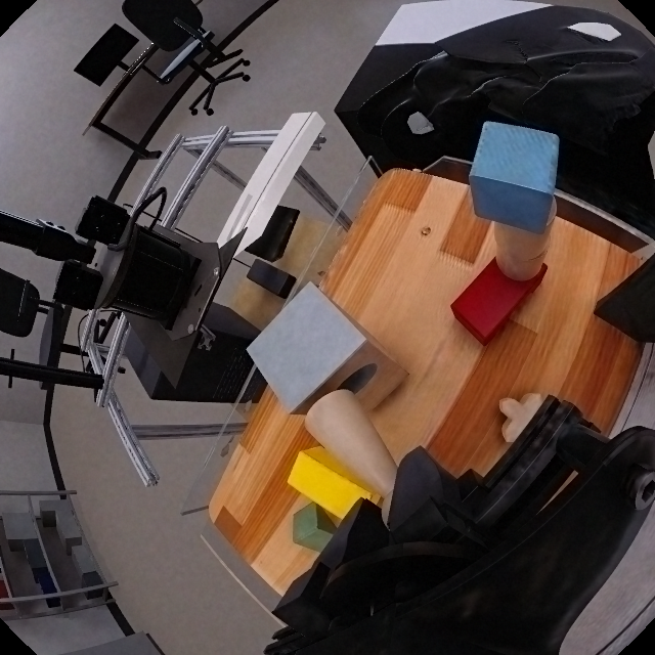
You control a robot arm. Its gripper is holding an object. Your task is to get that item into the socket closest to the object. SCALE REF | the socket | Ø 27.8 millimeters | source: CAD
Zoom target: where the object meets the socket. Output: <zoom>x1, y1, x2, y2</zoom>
<zoom>150, 260, 420, 530</zoom>
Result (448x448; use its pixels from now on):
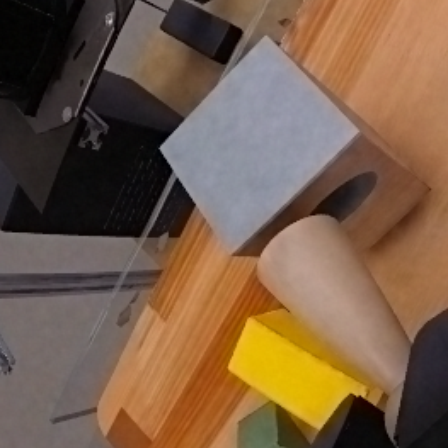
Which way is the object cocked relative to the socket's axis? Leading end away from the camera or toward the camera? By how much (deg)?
Away, 16 degrees
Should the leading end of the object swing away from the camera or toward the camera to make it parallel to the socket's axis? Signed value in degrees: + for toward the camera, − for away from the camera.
16
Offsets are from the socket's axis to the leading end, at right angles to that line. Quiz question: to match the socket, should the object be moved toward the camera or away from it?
Away from it
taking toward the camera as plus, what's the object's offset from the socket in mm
+18.7 mm
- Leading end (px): (299, 252)
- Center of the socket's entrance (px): (339, 206)
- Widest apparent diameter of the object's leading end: 98 px
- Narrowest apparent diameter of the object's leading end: 52 px
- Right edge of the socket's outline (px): (377, 175)
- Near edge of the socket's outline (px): (331, 192)
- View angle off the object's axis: 58 degrees
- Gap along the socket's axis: 0.86 cm
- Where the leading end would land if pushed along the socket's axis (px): (279, 226)
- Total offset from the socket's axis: 2.44 cm
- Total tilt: 16 degrees
